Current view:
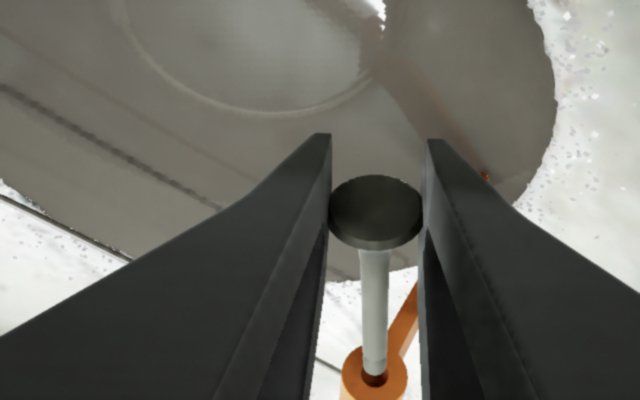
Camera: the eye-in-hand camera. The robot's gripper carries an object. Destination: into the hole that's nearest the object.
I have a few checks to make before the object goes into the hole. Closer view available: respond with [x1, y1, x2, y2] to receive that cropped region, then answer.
[310, 250, 460, 400]
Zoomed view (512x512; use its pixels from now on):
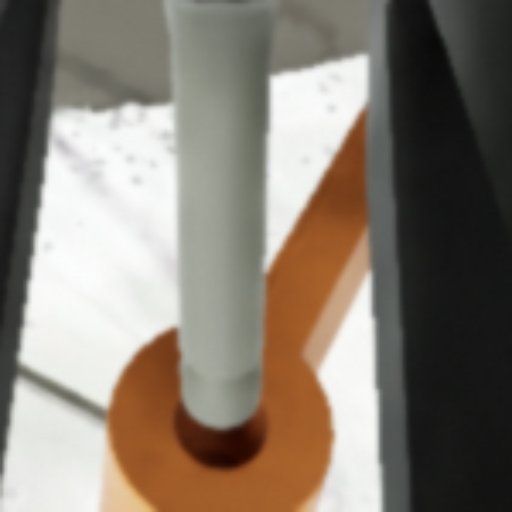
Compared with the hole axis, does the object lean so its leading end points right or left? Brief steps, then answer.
Leading end at (221, 393)
30 mm back along its center line: (221, 106)
If it were straight, that would be at (264, 161)
The difference has a component of 53.3 px left
At about 19.59 px/mm, that's 53.3 / 19.59 = 2.7 mm
Its back end leans asin(2.7 / 30) = 5° that way, so its leading end points right
Answer: Right
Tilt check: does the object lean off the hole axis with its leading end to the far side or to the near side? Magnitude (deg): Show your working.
Leading end at (221, 393)
30 mm back along its center line: (221, 106)
If it were straight, that would be at (264, 161)
The difference has a component of 48.2 px to the far side
At about 17.11 px/mm, that's 48.2 / 17.11 = 2.8 mm
Its back end leans asin(2.8 / 30) = 5° that way, so its leading end points to the near side
Answer: 5° to the near side
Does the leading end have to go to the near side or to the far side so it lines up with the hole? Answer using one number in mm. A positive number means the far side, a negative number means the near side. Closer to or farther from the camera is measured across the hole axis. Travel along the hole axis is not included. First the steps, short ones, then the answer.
Leading end at (221, 393), hole at (221, 423)
Gap along the axis ≈ 6.0 mm
Pushed straight in, it lands at (214, 430)
Its miss has a component of 8.1 px to the near side
Scale that way ≈ 14.98 px/mm
Offset = 8.1 / 14.98 = 0.5 mm
Answer: 0.5
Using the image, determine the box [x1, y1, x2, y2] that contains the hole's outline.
[174, 379, 268, 469]
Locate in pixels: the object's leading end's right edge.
(260, 399)
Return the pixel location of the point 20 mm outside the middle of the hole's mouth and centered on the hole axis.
(247, 288)
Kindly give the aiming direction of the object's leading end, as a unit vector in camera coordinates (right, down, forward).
[0.06, 0.67, 0.74]
